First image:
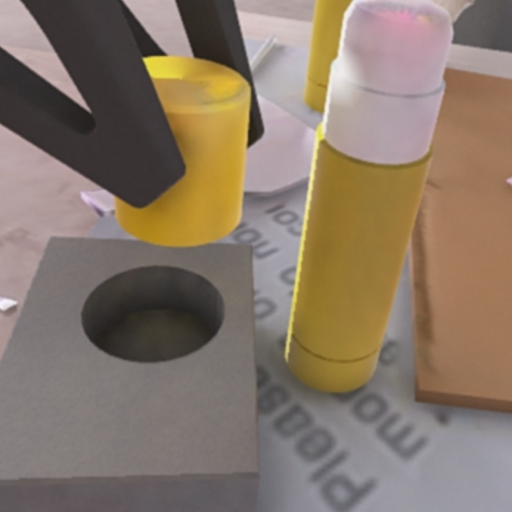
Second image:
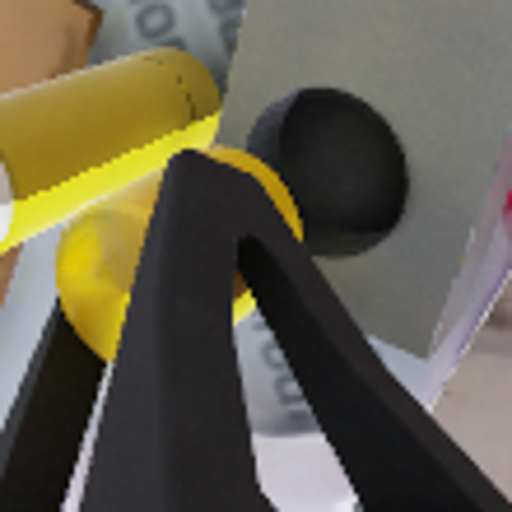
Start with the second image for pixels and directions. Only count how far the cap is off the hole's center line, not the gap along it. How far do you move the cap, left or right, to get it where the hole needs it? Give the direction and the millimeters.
5.9 mm right
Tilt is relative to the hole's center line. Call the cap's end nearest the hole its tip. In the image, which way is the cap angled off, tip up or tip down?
Tip up
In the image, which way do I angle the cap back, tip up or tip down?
Tip down
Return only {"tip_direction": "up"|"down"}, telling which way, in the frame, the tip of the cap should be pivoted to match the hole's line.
{"tip_direction": "down"}
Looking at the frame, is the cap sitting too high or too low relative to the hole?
Too low
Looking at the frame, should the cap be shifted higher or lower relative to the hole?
Higher
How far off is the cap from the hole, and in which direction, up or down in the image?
2.5 mm down
